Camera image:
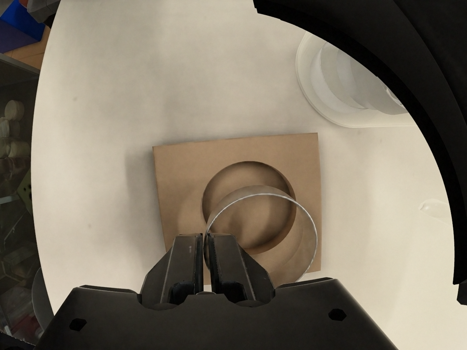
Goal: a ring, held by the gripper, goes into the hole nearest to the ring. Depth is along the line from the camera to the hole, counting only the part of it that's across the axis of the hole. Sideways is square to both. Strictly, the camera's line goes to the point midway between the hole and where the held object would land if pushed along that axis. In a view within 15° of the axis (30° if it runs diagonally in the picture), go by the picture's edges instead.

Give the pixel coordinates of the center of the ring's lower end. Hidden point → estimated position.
(256, 234)
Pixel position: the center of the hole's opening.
(249, 210)
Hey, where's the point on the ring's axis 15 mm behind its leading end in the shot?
(261, 247)
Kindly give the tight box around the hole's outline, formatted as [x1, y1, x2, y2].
[200, 161, 296, 254]
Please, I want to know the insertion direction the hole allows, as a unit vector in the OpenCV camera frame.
[-0.03, -0.08, 1.00]
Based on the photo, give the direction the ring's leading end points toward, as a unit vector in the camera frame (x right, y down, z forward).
[-0.05, -0.14, 0.99]
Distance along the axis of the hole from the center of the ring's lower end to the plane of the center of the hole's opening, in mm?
Can't tell exactly from nearly end-on: about 1 to 15 mm. A side view would settle it.
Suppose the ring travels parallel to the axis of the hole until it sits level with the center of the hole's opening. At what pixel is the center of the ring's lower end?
(253, 226)
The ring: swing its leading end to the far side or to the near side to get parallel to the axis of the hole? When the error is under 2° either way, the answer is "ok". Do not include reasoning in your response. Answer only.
far side
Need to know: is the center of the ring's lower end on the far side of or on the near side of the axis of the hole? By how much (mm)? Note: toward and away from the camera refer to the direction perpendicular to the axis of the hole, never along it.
far side, 9.0 mm
